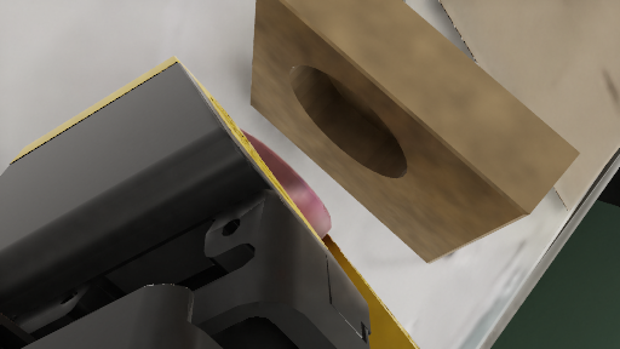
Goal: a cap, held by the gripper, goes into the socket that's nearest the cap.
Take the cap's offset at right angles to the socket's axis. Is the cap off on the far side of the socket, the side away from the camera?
No
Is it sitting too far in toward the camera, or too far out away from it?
Too far in toward the camera
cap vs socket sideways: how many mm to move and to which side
3.1 mm, right
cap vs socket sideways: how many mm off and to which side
3.1 mm, left
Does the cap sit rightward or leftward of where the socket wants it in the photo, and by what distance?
Leftward, 3.1 mm
